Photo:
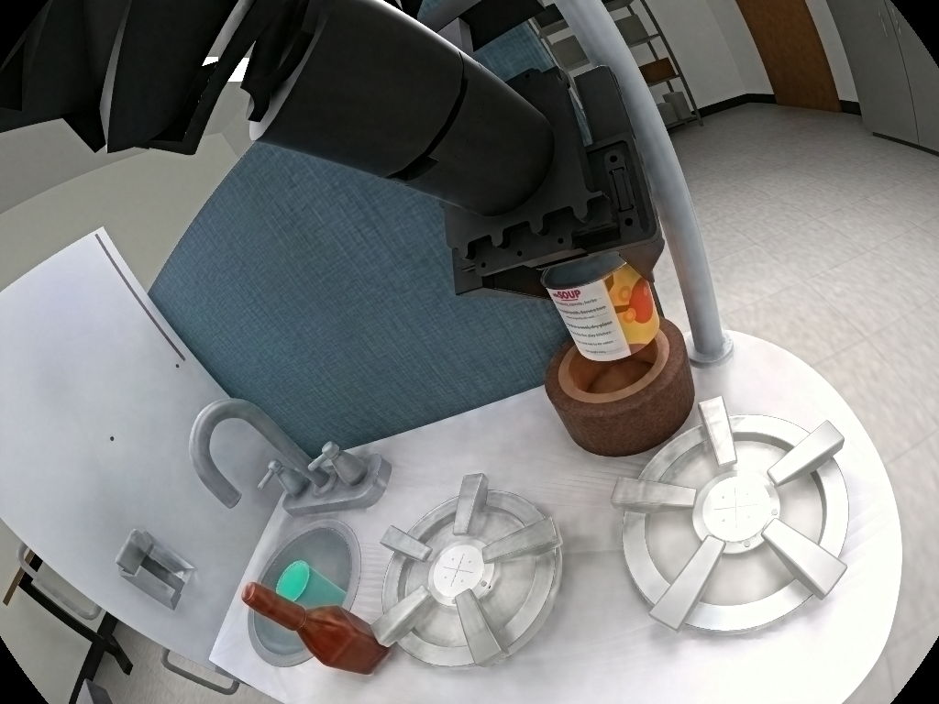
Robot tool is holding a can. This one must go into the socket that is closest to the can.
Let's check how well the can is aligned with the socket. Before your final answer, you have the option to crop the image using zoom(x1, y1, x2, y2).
zoom(520, 210, 740, 430)
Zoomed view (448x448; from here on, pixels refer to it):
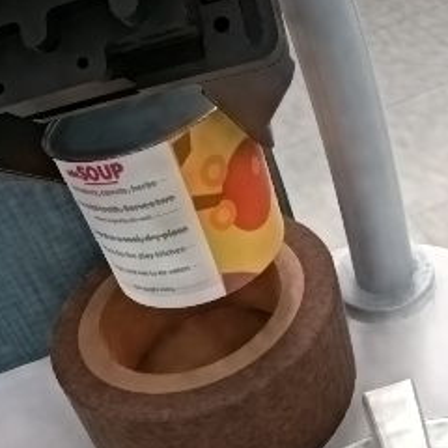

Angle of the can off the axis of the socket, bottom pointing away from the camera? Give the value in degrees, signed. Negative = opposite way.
-1

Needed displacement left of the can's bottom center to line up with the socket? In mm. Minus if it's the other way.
10

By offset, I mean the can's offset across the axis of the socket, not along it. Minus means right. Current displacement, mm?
-10 mm

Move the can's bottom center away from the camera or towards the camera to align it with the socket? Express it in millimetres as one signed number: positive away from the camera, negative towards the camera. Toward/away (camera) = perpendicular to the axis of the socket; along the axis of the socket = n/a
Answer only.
-4

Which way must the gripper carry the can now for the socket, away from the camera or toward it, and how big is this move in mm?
Toward the camera, 4 mm.
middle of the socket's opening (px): (187,301)
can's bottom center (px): (199,247)
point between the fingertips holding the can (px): (167,149)
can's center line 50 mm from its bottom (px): (145,116)
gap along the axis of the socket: 16 mm
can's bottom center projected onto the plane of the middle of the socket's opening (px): (212,283)
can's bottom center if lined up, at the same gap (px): (173,266)
